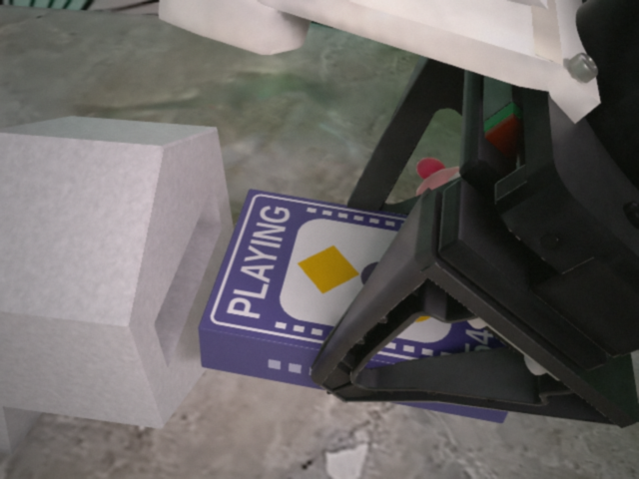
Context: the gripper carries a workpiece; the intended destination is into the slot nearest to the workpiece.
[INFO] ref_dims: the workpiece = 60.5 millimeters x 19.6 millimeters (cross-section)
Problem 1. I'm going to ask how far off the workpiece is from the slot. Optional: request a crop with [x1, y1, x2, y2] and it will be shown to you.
[70, 70, 390, 390]
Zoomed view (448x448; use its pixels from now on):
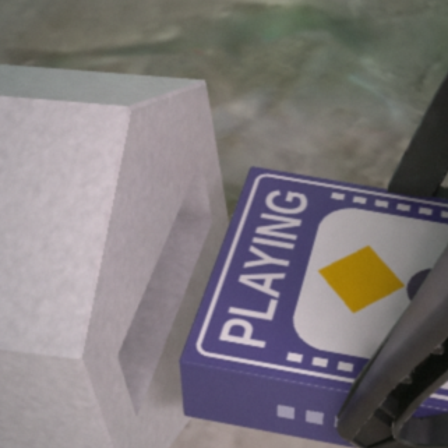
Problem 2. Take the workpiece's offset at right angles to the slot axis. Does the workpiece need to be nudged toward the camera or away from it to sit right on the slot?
Away from it
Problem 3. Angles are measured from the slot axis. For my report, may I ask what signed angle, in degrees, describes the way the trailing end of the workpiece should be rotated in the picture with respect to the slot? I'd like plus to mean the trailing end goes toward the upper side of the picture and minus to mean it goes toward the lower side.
+4°
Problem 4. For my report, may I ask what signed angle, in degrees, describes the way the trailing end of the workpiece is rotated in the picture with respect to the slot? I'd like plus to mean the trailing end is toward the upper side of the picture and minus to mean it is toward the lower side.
-4°
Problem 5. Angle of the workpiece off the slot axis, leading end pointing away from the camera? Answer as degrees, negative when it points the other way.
-4
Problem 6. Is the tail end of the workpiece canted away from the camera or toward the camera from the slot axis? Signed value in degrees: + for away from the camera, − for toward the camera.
4
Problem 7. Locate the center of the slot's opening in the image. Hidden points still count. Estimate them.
(170, 280)
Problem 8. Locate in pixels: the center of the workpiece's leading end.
(218, 283)
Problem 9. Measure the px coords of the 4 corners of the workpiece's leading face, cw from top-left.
(250, 164), (250, 222), (182, 417), (177, 360)
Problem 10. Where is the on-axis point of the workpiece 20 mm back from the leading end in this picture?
(304, 298)
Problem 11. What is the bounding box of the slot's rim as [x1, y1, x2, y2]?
[117, 157, 212, 417]
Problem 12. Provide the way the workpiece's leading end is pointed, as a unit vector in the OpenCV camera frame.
[-0.98, -0.17, 0.07]
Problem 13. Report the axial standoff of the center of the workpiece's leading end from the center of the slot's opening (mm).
12.4 mm
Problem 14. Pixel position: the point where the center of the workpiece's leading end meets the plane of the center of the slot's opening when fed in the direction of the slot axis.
(165, 277)
